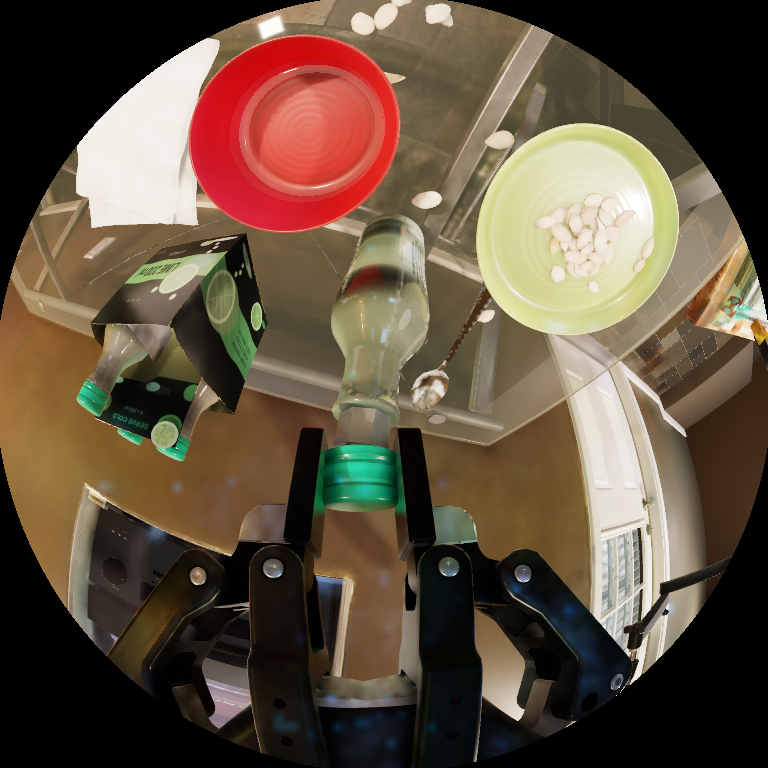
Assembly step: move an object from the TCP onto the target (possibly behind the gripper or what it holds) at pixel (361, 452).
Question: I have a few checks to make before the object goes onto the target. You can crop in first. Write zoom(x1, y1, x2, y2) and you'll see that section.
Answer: zoom(280, 390, 430, 540)
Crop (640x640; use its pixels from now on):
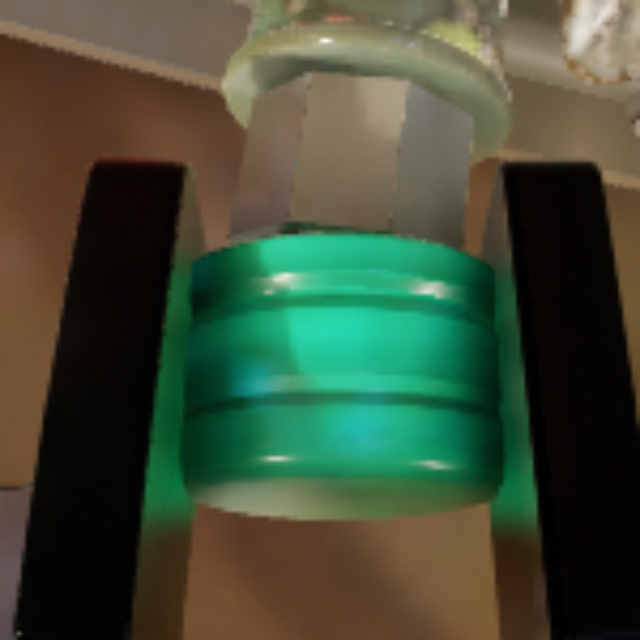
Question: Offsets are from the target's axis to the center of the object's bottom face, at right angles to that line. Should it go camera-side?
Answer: No.
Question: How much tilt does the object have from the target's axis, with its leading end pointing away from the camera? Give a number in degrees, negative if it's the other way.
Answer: 1
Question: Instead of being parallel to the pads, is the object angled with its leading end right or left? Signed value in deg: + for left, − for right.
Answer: 1
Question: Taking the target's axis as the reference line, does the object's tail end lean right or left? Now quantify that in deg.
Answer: 7° right
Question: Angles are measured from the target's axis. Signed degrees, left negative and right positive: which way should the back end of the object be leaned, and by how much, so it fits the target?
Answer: -7°
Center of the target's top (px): (346, 267)
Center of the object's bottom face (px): (340, 290)
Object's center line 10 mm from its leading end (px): (341, 414)
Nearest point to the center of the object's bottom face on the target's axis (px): (340, 309)
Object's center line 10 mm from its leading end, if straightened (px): (323, 413)
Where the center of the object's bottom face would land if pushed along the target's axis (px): (346, 245)
